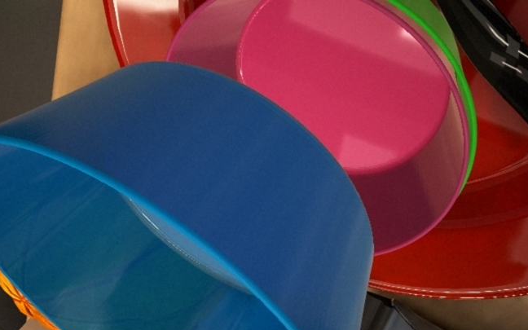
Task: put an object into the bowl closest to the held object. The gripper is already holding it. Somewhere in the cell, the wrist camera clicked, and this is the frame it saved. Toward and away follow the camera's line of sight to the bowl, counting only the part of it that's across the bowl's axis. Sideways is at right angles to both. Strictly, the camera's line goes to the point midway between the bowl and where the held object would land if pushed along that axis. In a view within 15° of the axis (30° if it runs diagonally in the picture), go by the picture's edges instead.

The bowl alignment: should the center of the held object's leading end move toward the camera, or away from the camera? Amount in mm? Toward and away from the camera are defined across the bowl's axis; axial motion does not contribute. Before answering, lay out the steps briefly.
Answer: Leading end at (225, 193), bowl at (298, 139)
Gap along the axis ≈ 50.6 mm
Pushed straight in, it lands at (284, 112)
Its miss has a component of 13.9 px toward the camera
Scale that way ≈ 2.17 px/mm
Offset = 13.9 / 2.17 = 6.4 mm
Answer: Away, 6.4 mm

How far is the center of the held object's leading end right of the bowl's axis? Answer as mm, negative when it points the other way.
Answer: -9.8

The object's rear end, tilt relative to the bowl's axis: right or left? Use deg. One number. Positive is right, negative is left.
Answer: -1

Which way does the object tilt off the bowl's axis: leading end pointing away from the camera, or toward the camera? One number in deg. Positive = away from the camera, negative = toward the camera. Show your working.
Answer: Leading end at (225, 193)
30 mm back along its center line: (169, 266)
If it were straight, that would be at (176, 259)
The difference has a component of 11.8 px away from the camera
At about 2.11 px/mm, that's 11.8 / 2.11 = 5.6 mm
Its rear end leans asin(5.6 / 30) = 11° that way, so its leading end points toward the camera
Answer: -11
